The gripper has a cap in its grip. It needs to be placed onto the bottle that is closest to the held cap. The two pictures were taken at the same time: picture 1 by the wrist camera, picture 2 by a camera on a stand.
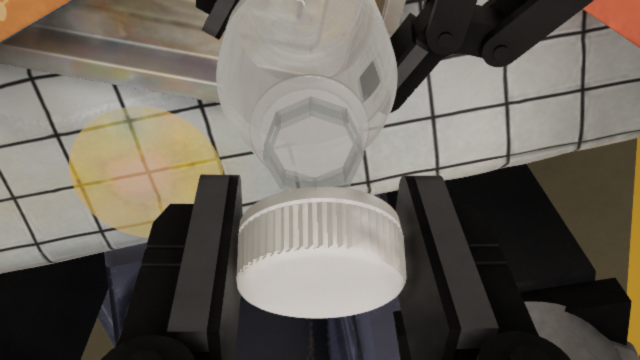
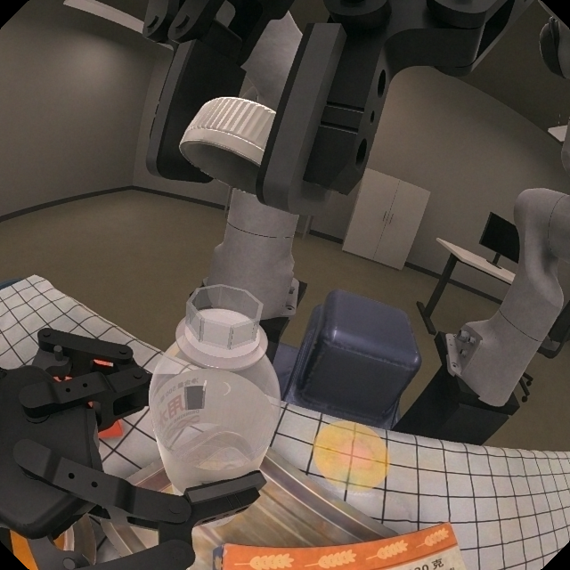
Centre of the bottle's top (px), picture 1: (314, 156)
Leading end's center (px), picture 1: (319, 228)
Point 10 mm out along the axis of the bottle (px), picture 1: (315, 177)
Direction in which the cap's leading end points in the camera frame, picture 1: [-0.02, -0.84, 0.54]
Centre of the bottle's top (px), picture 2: (225, 303)
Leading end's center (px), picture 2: (233, 173)
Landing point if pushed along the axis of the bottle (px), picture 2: (211, 311)
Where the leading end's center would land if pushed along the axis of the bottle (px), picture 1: (314, 132)
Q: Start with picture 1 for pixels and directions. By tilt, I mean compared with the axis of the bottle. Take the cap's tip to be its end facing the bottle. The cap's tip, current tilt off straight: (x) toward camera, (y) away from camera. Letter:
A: x
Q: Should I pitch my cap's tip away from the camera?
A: Yes.
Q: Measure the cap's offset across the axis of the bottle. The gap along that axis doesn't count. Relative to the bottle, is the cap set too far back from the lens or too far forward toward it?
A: Too far forward toward the lens, 6.5 mm.
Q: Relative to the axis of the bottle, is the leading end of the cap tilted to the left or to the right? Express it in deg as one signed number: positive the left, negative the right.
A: -1
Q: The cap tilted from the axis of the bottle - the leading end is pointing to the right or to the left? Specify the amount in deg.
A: Right, 1°
